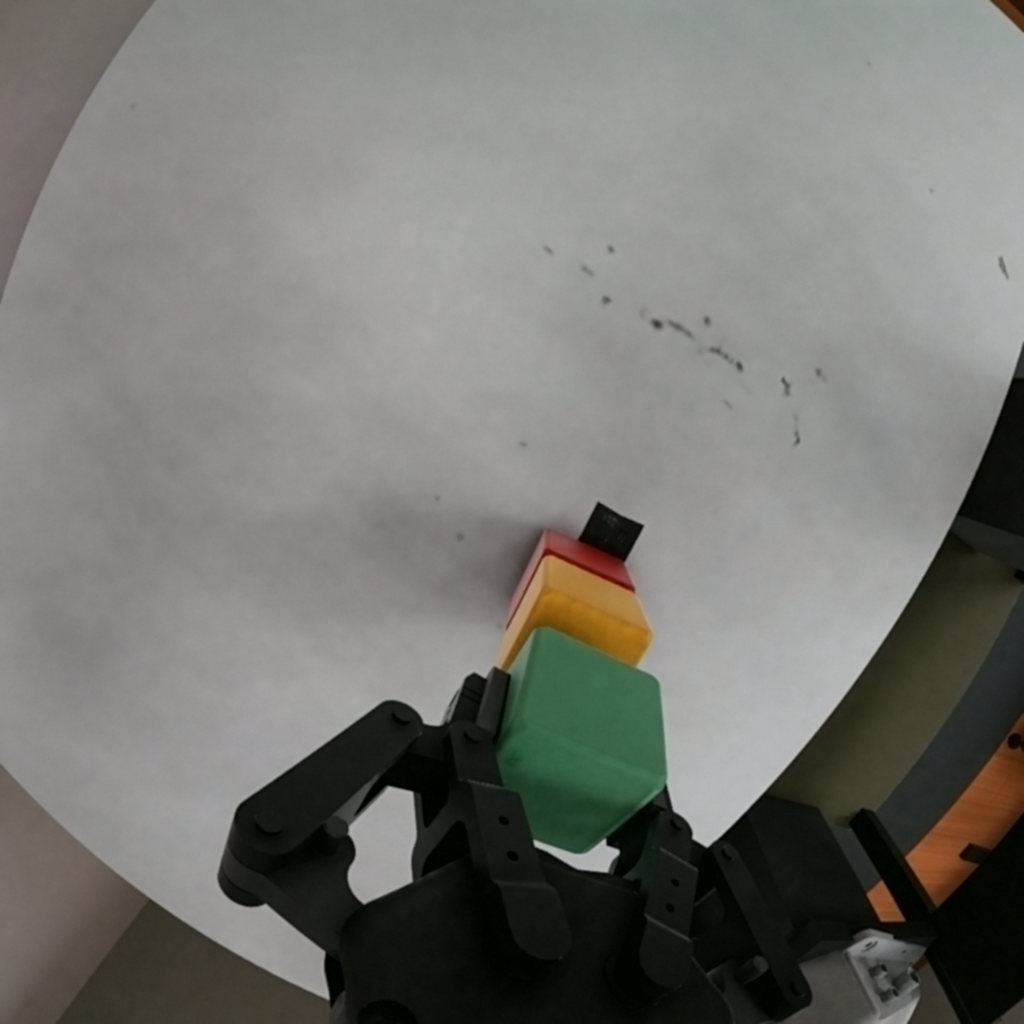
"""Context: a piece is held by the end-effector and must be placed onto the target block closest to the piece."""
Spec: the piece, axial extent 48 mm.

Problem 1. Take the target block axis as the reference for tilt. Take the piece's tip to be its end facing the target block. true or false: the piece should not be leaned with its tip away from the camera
false

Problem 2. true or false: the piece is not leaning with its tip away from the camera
true

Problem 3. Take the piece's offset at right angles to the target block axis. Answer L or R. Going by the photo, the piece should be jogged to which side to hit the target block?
R

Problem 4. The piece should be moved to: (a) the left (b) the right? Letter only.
b

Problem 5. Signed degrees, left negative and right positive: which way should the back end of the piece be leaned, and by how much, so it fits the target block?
+6°

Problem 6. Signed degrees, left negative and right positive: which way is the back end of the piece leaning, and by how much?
-6°

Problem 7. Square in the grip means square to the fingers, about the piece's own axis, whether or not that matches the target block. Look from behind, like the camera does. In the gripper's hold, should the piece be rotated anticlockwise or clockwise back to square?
It should be rotated clockwise by 2 degrees.

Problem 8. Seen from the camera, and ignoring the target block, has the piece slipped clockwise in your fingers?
No

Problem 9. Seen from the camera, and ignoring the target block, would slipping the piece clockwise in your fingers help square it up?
Yes

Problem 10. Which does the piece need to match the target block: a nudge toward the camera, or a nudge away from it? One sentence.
It needs a nudge toward the camera.

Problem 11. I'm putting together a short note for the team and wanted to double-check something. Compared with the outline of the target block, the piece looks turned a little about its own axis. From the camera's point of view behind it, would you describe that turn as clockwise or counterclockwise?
Clockwise

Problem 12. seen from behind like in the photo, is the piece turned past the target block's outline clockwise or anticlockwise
clockwise

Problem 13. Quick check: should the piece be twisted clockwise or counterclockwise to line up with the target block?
counterclockwise
